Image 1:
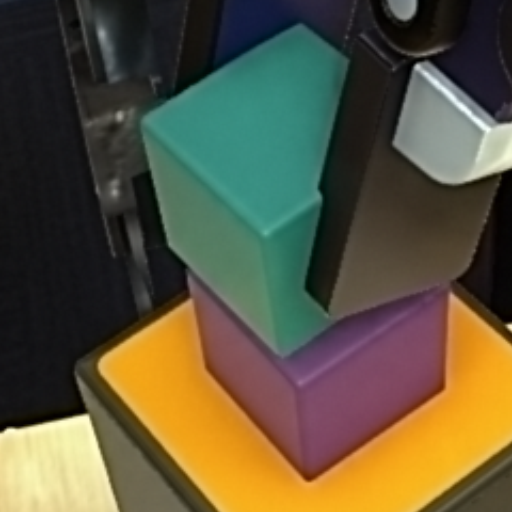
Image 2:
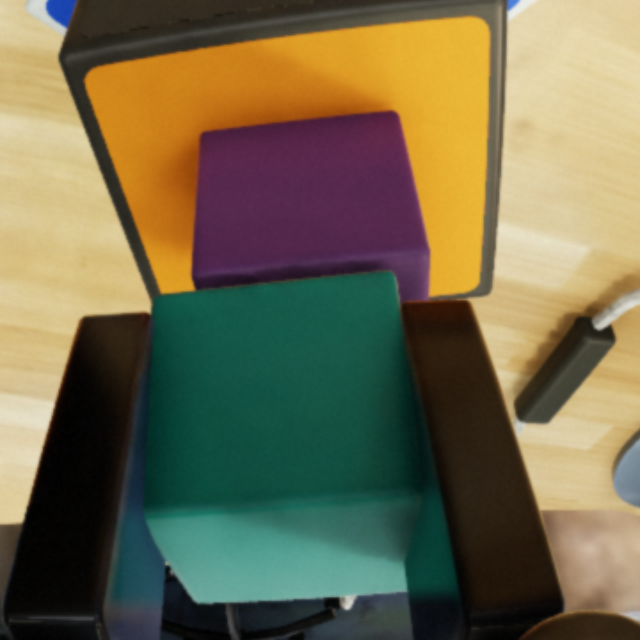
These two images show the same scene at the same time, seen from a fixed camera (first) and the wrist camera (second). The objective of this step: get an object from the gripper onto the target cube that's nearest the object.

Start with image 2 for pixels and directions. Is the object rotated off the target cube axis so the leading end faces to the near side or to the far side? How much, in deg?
Near side, 1°
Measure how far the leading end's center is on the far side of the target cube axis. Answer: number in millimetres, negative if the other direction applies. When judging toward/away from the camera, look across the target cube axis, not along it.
0.1
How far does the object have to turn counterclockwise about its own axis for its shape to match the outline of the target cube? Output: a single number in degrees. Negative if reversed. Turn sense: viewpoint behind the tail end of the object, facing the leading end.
-1
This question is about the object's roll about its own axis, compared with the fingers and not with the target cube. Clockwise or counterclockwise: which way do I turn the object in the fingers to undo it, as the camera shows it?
clockwise
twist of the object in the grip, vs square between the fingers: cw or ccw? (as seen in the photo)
ccw
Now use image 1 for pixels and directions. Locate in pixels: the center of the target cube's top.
(315, 274)
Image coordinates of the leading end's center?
(297, 250)
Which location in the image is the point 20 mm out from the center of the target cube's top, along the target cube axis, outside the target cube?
(307, 173)
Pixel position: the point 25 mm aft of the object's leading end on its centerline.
(281, 120)
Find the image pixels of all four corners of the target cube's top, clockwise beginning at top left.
(181, 264), (330, 171), (455, 283), (297, 388)
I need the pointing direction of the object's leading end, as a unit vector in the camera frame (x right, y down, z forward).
[0.17, 0.61, 0.77]
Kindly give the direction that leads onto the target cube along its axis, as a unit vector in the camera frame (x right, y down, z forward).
[0.15, 0.62, 0.77]
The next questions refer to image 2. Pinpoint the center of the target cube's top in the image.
(319, 339)
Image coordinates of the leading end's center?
(286, 350)
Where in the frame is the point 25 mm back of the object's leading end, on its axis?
(291, 558)
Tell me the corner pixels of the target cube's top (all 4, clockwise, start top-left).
(187, 275), (433, 251), (427, 391), (227, 409)
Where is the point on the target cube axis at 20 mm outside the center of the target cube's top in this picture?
(329, 496)
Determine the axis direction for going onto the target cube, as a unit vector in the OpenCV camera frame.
[0.02, -0.77, 0.63]
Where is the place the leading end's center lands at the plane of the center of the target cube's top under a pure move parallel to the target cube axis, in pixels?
(286, 341)
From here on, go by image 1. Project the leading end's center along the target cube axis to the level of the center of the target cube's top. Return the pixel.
(298, 256)
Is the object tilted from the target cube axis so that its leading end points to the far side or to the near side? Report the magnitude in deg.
0°
